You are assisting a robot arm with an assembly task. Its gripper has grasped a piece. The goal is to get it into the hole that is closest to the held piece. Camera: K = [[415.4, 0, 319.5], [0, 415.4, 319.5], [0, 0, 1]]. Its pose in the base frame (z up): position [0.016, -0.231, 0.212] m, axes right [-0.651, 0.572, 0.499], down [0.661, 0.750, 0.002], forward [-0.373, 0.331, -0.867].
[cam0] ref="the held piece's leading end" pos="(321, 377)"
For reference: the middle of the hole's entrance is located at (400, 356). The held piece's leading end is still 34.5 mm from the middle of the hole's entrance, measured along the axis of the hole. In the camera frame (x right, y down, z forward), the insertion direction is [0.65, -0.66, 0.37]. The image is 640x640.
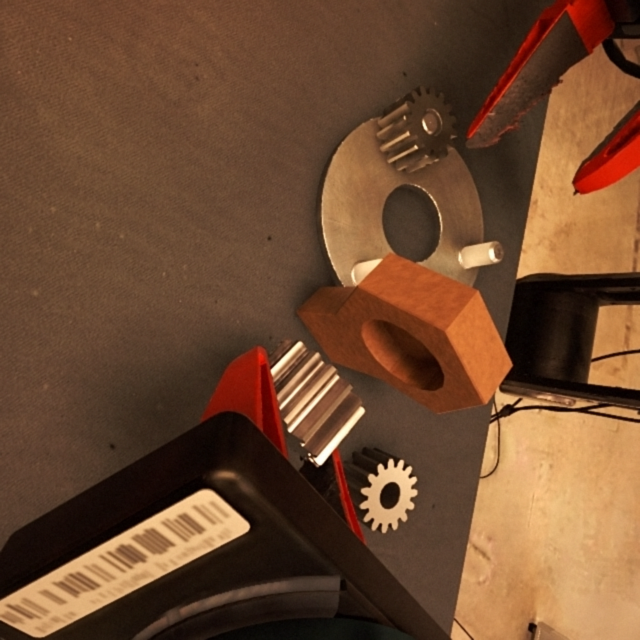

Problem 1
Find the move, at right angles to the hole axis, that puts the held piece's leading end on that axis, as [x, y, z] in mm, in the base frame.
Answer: [0.0, 21.8, -0.5]
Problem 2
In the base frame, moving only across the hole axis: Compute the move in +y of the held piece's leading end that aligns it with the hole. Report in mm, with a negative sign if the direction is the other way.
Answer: +22
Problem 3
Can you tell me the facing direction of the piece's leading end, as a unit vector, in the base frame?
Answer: [-1.00, 0.00, 0.00]
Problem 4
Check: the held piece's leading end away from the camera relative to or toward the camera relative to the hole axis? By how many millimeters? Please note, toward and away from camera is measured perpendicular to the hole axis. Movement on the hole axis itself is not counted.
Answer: toward, 11 mm
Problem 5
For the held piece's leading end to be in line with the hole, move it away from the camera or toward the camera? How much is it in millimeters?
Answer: away, 11 mm
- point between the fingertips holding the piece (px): (290, 398)
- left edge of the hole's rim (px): (362, 323)
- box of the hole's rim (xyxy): [361, 319, 444, 390]
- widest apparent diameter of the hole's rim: 100 px
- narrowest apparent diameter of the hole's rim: 43 px
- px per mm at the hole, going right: 2.3
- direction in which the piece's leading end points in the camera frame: [0.65, -0.66, 0.37]
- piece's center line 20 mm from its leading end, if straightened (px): (286, 415)
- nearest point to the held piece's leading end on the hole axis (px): (351, 414)
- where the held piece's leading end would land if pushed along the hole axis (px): (375, 318)
